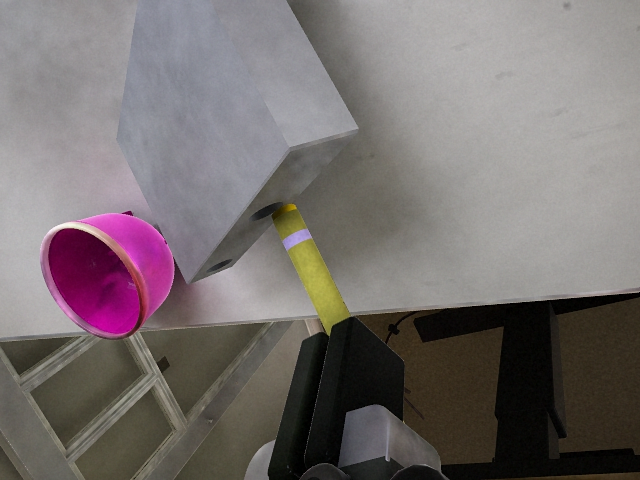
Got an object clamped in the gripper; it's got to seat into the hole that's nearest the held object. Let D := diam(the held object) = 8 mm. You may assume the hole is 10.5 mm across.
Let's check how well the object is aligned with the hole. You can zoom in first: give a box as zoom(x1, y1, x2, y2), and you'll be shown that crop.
zoom(240, 170, 370, 300)
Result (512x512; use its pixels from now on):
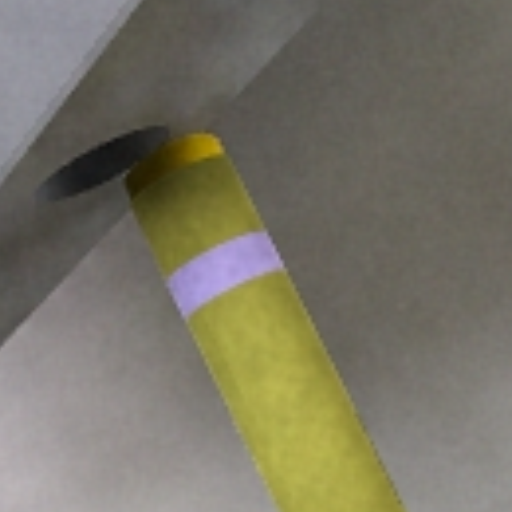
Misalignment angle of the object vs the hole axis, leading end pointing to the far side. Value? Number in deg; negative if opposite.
2
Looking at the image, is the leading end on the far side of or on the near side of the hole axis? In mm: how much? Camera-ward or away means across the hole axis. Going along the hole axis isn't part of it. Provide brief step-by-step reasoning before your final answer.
Leading end at [167, 156], hole at [101, 164]
Gap along the axis ≈ 0.5 mm
Pushed straight in, it lands at [164, 150]
Its miss has a component of 16.0 px to the far side
Scale that way ≈ 3.28 px/mm
Offset = 16.0 / 3.28 = 4.9 mm
Final answer: Far side, 4.9 mm
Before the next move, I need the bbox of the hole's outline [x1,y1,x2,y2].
[33, 126, 169, 202]
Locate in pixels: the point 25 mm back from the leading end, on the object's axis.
[324, 474]
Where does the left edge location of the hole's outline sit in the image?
[32, 200]
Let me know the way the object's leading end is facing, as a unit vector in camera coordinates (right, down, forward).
[-0.44, -0.88, 0.15]
